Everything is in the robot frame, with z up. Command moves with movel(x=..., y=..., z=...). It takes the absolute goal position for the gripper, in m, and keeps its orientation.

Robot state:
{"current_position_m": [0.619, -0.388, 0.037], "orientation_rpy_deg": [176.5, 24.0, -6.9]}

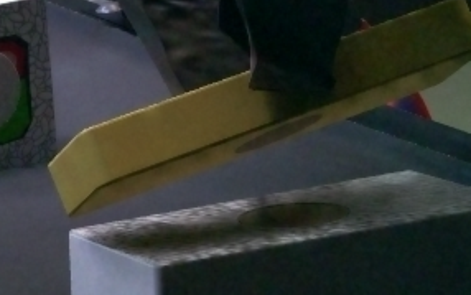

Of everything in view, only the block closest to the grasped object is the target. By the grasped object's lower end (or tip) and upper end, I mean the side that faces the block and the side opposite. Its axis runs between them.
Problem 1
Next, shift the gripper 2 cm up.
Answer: movel(x=0.619, y=-0.388, z=0.057)
